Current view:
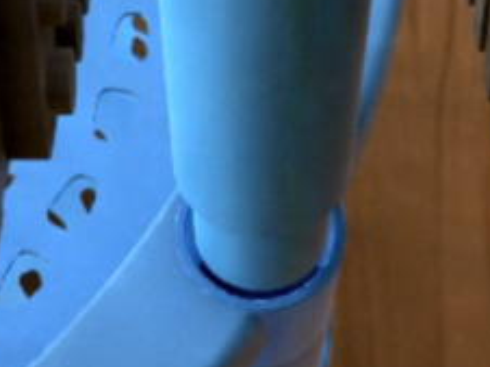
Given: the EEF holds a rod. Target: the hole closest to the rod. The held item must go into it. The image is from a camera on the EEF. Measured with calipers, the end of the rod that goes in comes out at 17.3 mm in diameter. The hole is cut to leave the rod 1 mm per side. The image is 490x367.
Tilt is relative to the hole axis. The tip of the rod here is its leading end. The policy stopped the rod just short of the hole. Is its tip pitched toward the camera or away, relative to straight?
Its tip is pitched toward the camera.
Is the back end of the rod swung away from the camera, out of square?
Yes
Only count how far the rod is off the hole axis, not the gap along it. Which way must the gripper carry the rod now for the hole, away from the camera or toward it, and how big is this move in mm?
Away from the camera, 1.8 mm.
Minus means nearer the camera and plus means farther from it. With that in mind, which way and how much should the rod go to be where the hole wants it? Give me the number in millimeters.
+1.8 mm
